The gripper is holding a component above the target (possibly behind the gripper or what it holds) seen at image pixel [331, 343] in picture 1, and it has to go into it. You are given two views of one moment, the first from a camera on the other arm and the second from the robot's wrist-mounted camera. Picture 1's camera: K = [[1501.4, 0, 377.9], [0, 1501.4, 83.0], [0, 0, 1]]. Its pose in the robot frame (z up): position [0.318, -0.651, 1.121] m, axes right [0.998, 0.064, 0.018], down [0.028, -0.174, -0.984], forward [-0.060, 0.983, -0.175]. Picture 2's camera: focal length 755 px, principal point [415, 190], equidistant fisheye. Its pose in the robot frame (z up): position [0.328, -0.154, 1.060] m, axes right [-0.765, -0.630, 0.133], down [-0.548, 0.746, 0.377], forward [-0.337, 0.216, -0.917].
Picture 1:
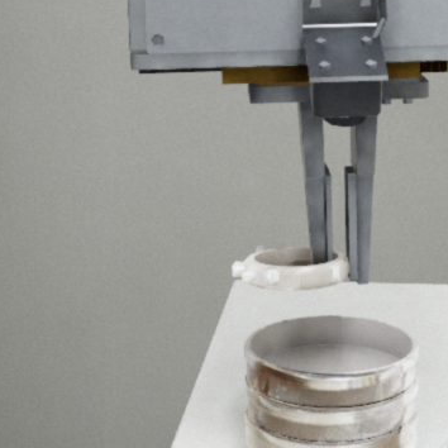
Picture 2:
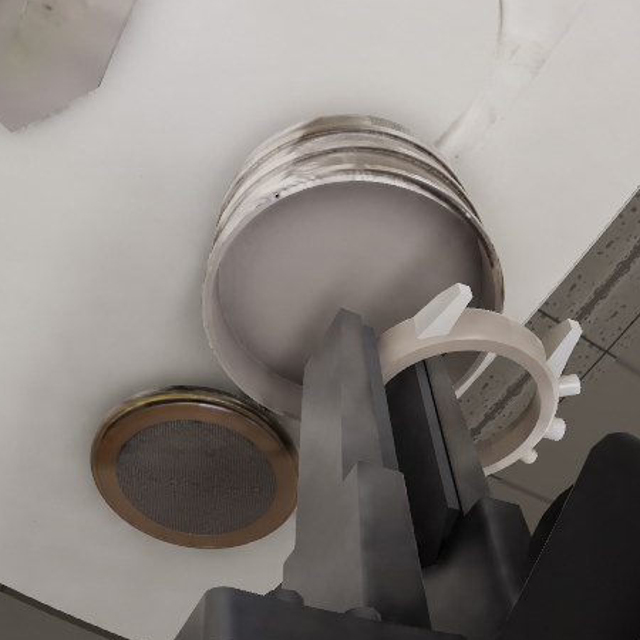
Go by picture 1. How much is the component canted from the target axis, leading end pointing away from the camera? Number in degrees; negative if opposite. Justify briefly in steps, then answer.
If it were straight, the component would be seen about 72° from end-on
It's seen about 77° from end-on
Its rear end leans 77 - 72 = 5° away from the camera, so its leading end points towards the camera
Answer: -5
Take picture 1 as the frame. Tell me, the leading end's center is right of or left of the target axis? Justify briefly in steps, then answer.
Leading end at [296, 279], target at [331, 343]
Gap along the axis ≈ 28.8 mm
Pushed straight in, it lands at [296, 351]
Its miss has a component of 35.3 px left
Scale that way ≈ 2.56 px/mm
Offset = 35.3 / 2.56 = 13.8 mm
Answer: Left
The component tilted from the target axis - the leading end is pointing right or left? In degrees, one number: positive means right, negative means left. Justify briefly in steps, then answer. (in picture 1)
Leading end at [296, 279]
10 mm back along its center line: [296, 254]
If it were straight, that would be at [296, 254]
The difference has a component of 0.8 px left
At about 2.61 px/mm, that's 0.8 / 2.61 = 0.3 mm
Its rear end leans asin(0.3 / 10) = 2° that way, so its leading end points right
Answer: 2
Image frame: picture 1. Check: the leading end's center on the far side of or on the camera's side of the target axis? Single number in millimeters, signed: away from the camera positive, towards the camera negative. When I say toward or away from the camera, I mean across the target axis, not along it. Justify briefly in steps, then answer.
Picture 1: leading end at [296, 279], target at [331, 343]
Picture 2: leading end at [449, 386], target at [354, 313]
Let g be the gap along the axis, d the offset away from picture 1's camera, and s the offset to the right in picture 1
s ≈ -13.8 mm
In picture 1 it looks 24.0 mm out along the axis: 0.94 g + 0.34 d = 24.0
In picture 2 it looks 16.3 mm across the axis (right is positive): -0.6 d - 0.8 s = 16.3
Solving: g = 28.7 mm, d = -8.8 mm
Answer: -8.8
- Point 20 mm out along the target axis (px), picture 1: [332, 294]
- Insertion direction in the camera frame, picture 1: [-0.02, 0.98, 0.18]
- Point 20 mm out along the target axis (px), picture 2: [361, 365]
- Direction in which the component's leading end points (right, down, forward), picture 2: [-0.11, -0.45, 0.88]
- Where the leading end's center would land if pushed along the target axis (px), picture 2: [427, 310]
